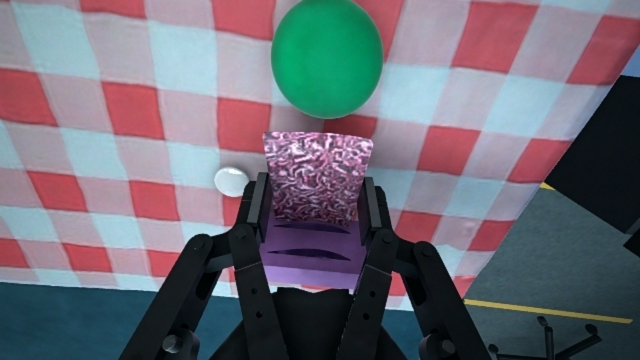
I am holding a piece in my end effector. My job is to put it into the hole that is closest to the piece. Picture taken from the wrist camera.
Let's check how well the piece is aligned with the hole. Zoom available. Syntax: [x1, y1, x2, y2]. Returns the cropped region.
[270, 120, 410, 260]
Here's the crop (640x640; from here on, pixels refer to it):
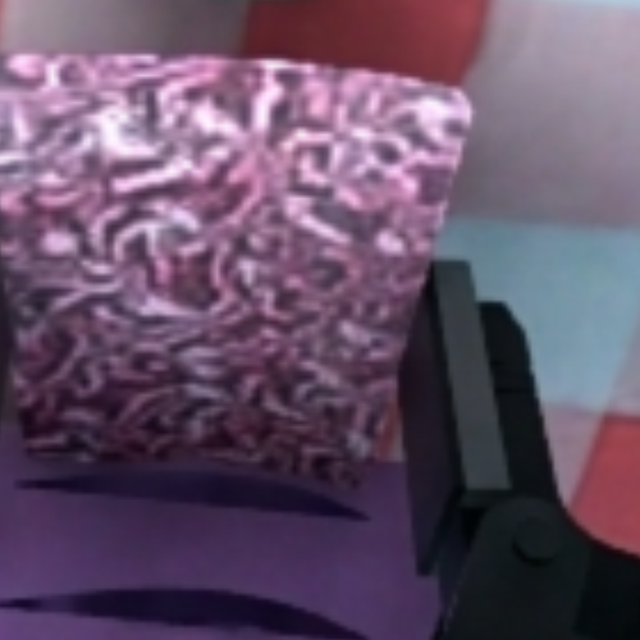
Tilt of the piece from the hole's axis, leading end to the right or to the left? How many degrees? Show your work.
Leading end at (196, 468)
50 mm back along its center line: (207, 276)
If it were straight, that would be at (212, 276)
The difference has a component of 4.1 px to the left
At about 7.47 px/mm, that's 4.1 / 7.47 = 0.5 mm
Its tail end leans asin(0.5 / 50) = 1° that way, so its leading end points to the right
So: 1° right
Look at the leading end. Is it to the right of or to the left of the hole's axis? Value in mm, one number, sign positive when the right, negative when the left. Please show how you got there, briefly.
Leading end at (196, 468), hole at (192, 486)
Gap along the axis ≈ 1.4 mm
Pushed straight in, it lands at (196, 472)
Its miss has a component of 2.3 px to the right
Scale that way ≈ 5.99 px/mm
Offset = 2.3 / 5.99 = 0.4 mm
So: 0.4
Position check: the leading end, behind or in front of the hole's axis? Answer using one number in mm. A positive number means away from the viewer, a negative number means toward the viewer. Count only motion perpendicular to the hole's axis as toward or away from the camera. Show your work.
Leading end at (196, 468), hole at (192, 486)
Gap along the axis ≈ 1.4 mm
Pushed straight in, it lands at (196, 472)
Its miss has a component of 14.0 px away from the viewer
Scale that way ≈ 5.27 px/mm
Offset = 14.0 / 5.27 = 2.7 mm
So: 2.7
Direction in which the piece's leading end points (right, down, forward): [-0.05, 0.64, 0.77]
